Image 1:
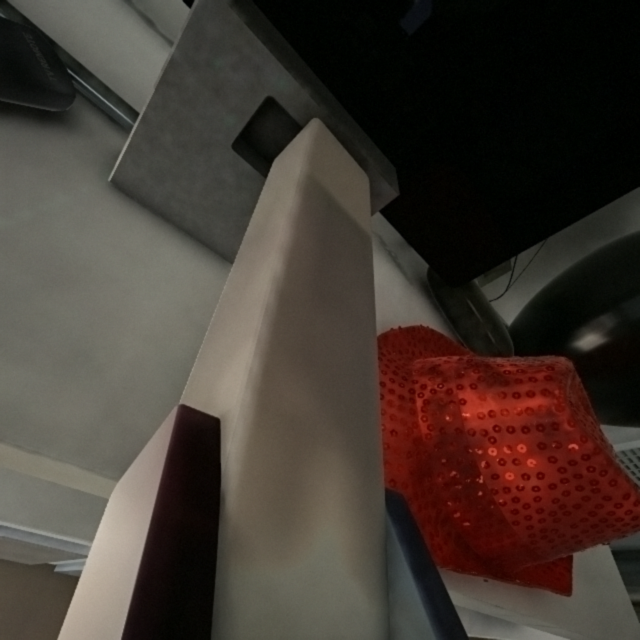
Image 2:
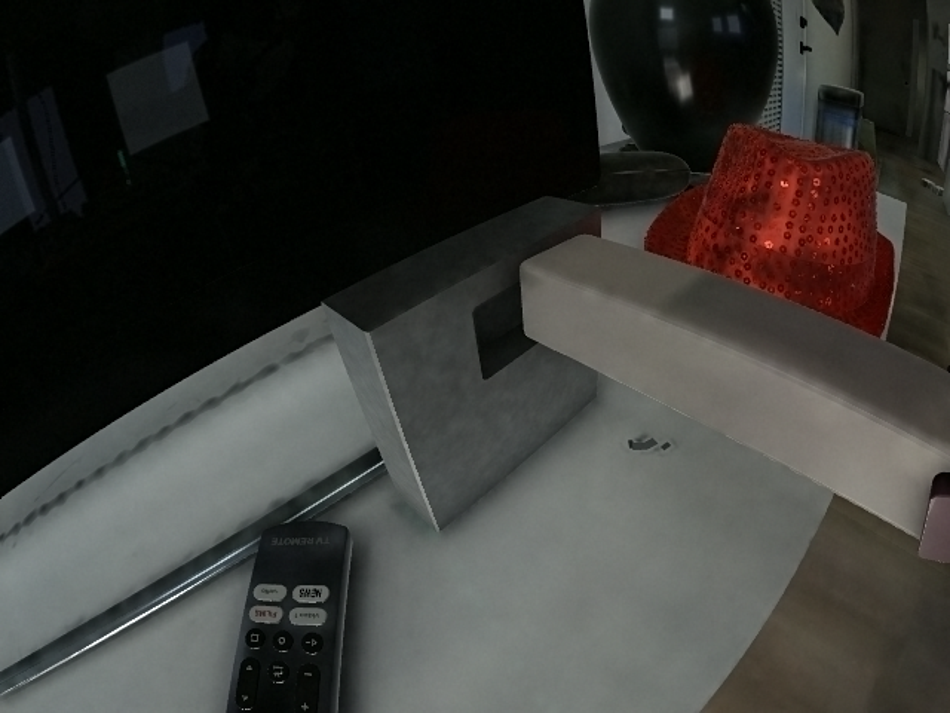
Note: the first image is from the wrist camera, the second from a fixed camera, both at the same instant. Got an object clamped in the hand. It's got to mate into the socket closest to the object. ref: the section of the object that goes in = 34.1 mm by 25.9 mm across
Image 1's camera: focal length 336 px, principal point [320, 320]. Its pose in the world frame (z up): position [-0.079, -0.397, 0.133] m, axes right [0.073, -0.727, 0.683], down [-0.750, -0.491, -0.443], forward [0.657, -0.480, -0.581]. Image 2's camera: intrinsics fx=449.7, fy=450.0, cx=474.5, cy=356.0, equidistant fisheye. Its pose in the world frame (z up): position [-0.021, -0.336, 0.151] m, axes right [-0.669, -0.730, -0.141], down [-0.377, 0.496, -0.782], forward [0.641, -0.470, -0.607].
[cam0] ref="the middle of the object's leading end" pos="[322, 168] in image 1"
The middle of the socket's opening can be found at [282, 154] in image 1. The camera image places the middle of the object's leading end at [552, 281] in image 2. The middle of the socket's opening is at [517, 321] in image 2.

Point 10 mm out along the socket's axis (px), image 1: [279, 165]
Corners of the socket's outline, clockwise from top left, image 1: [268, 92], [335, 162], [293, 203], [229, 147]
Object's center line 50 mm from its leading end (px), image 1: [310, 233]
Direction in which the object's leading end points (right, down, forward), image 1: [0.08, -0.73, 0.67]
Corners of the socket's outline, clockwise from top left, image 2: [471, 309], [551, 262], [554, 331], [483, 382]
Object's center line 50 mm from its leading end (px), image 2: [687, 335]
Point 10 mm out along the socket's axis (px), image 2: [541, 332]
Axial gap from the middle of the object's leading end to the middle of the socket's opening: 2.3 mm
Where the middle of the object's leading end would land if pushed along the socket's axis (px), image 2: [546, 279]
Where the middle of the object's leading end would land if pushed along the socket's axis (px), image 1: [322, 166]

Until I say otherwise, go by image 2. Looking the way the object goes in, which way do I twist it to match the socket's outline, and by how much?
Counterclockwise, 2°

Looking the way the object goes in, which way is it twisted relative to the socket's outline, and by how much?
Clockwise, 2°

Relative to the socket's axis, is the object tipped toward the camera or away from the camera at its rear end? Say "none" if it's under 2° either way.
none

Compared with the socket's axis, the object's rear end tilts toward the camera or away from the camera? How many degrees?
Toward, 1°

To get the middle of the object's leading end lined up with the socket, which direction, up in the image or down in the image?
Down

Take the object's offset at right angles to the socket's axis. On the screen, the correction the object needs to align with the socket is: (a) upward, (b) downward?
(b) downward

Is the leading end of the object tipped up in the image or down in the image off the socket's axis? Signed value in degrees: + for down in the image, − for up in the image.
0

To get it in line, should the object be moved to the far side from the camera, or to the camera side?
To the camera side, 6.3 mm.

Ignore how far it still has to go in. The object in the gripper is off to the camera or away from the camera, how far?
Away from the camera, 6.3 mm.

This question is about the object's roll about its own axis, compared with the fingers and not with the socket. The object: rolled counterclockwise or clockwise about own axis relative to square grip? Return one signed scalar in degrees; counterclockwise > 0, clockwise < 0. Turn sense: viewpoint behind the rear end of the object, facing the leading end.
-6
